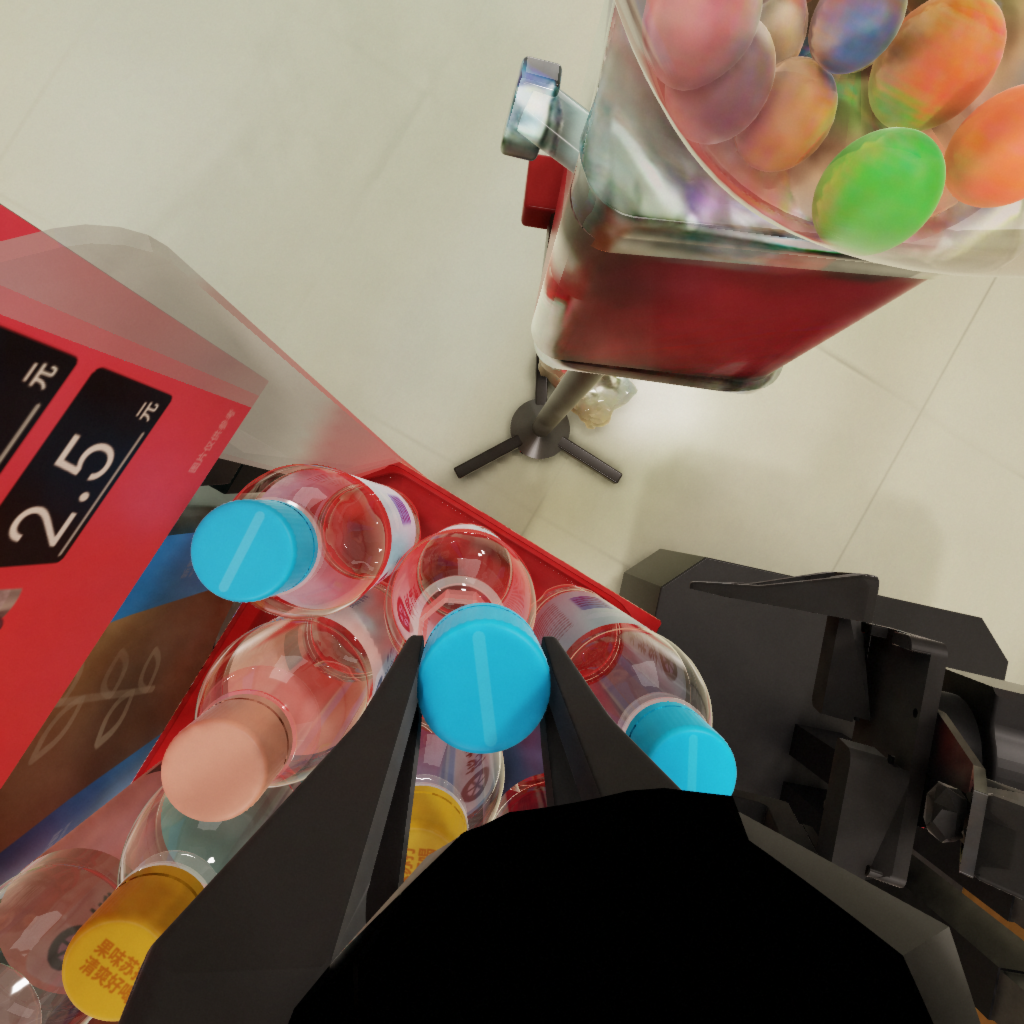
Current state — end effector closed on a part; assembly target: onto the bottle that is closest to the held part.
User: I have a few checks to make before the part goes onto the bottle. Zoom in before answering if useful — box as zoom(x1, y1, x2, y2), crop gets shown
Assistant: zoom(380, 520, 620, 760)
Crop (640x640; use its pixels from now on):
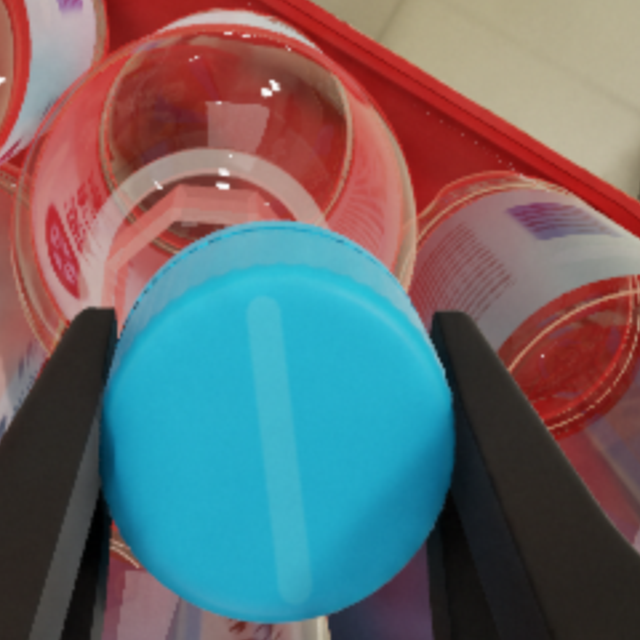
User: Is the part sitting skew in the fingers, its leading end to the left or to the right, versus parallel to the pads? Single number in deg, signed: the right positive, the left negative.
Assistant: 0
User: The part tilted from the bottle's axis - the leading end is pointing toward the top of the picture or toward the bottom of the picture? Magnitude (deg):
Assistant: 0°
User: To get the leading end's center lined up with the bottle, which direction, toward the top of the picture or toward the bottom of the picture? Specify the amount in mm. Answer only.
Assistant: Up, 1.0 mm
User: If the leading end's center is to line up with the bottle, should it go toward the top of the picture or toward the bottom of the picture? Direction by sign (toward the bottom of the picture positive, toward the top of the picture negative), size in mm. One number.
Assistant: -1.0
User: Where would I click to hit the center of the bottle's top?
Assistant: (205, 313)
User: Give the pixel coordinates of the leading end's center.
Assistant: (272, 378)
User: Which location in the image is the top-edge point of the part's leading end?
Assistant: (272, 220)
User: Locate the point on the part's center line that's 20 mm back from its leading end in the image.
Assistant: (279, 448)
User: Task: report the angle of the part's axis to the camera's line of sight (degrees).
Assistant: 16°
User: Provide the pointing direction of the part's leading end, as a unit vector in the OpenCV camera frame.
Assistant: [-0.08, 0.01, 1.00]
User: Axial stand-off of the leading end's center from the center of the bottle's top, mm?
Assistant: Can't tell exactly when looking along the axis: probably 20 to 37 mm. A look from the side would help.
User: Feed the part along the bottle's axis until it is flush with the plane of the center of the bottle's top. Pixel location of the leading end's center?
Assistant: (268, 321)
